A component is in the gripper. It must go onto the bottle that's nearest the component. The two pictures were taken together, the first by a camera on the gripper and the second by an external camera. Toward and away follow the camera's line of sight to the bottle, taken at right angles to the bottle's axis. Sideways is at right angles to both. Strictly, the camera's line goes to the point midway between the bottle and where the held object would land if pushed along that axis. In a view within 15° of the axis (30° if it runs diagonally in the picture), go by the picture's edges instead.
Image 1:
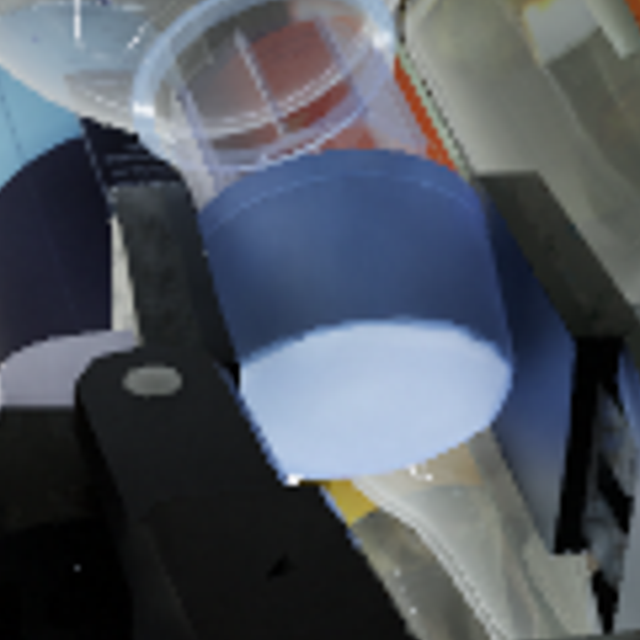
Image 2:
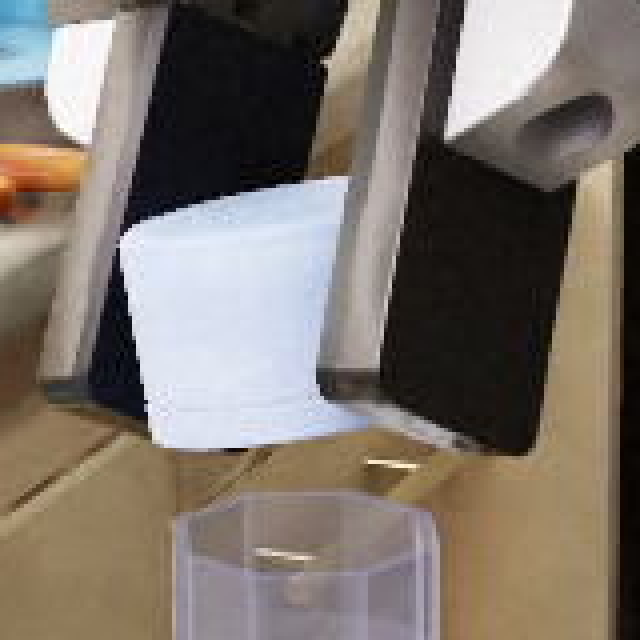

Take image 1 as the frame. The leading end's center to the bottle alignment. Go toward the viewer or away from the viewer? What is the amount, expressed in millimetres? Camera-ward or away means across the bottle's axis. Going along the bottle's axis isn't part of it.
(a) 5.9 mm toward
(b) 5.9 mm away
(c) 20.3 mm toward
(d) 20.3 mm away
b
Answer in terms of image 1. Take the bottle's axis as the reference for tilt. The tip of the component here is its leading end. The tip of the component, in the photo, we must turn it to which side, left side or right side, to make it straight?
left
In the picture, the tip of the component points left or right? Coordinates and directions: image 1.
right
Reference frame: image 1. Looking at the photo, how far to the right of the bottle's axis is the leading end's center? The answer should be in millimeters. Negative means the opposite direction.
-0.8
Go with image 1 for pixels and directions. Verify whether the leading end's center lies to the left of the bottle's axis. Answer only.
Yes
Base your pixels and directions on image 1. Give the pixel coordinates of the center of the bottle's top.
(320, 196)
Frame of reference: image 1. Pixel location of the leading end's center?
(333, 243)
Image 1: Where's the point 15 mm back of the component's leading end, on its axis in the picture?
(354, 374)
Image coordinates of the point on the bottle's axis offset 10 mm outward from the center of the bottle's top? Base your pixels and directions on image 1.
(355, 271)
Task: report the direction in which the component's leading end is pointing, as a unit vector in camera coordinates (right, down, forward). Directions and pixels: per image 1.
[-0.05, -0.76, 0.65]
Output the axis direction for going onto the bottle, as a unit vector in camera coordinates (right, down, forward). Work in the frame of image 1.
[-0.27, -0.72, 0.64]
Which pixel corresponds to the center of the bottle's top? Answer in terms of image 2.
(304, 533)
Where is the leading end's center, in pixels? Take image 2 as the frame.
(321, 407)
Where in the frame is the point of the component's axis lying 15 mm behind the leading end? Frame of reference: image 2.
(289, 242)
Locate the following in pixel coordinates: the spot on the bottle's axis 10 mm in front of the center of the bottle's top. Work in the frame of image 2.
(303, 424)
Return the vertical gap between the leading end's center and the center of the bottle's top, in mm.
9.7 mm
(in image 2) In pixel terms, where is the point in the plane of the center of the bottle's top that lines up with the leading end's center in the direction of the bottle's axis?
(321, 511)
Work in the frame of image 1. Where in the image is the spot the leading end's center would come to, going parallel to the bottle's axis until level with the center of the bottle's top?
(300, 169)
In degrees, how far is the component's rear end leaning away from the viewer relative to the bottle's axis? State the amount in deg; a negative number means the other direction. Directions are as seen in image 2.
+8
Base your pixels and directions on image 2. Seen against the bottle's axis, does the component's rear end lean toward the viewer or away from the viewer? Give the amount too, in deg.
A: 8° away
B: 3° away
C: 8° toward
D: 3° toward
A
